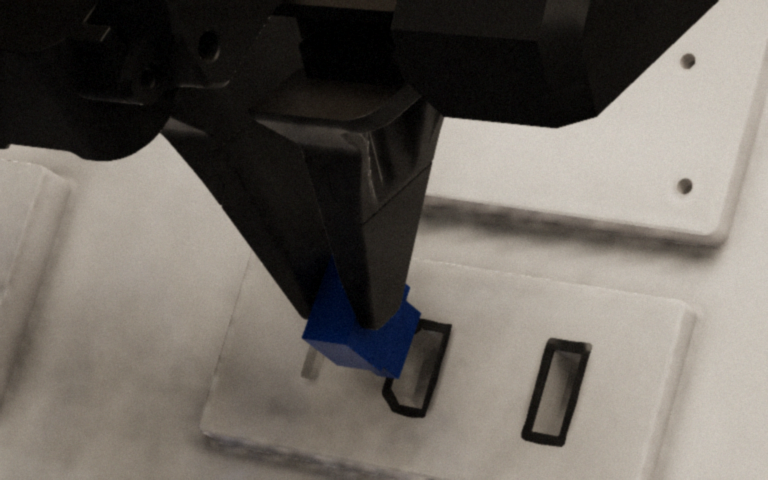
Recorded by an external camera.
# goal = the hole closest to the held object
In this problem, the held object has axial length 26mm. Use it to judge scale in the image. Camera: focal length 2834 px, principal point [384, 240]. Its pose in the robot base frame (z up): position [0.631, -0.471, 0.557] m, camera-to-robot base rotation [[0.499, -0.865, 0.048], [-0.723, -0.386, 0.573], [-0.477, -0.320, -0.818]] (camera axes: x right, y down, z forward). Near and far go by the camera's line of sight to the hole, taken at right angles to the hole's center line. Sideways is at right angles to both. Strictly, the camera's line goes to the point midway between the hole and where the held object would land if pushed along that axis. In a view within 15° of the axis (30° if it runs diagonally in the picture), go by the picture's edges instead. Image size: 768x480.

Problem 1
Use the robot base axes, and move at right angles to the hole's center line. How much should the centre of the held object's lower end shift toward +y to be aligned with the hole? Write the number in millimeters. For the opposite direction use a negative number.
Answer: -4

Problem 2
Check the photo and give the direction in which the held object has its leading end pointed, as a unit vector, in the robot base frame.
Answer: [-0.08, -0.08, -0.99]

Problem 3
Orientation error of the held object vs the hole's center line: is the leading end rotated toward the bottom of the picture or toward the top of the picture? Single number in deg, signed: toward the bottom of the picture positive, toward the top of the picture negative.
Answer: 4.5

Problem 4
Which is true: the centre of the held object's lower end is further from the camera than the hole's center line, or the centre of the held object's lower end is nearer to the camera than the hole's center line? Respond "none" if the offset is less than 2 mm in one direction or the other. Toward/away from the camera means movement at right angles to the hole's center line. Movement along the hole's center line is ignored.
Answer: Further

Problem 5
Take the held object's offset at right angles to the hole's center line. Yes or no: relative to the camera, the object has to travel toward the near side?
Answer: Yes

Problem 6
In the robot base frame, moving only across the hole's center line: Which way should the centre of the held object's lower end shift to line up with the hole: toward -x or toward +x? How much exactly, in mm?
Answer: 2 mm -x

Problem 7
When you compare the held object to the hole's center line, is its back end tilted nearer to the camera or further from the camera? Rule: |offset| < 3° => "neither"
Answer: Further

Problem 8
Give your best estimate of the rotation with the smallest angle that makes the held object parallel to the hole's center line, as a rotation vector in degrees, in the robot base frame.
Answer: [5, -5, 0]

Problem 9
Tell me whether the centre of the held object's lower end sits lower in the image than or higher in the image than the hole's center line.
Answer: Higher

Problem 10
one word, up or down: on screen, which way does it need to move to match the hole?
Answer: down

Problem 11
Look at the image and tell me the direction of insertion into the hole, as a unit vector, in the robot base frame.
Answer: [0.00, 0.00, -1.00]
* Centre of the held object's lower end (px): [395, 343]
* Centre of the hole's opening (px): [414, 367]
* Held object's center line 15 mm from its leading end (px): [362, 317]
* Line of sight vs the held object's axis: 38.7°
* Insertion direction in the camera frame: [0.48, 0.32, 0.82]
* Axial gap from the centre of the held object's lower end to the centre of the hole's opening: 5 mm
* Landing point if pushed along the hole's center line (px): [405, 350]
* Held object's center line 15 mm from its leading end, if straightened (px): [363, 324]
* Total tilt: 6.5°
